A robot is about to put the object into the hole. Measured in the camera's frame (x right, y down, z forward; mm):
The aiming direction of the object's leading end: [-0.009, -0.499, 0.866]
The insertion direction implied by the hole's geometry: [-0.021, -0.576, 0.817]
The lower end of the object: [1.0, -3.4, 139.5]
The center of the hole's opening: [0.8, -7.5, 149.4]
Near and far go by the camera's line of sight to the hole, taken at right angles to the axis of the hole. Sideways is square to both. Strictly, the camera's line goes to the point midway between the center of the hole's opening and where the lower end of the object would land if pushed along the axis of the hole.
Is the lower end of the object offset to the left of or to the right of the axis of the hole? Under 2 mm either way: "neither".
neither

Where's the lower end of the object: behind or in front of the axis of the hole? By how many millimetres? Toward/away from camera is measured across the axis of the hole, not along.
In front, 2 mm

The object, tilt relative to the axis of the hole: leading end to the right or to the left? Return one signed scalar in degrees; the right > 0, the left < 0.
0.5

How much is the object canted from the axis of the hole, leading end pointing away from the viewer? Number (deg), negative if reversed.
5.3
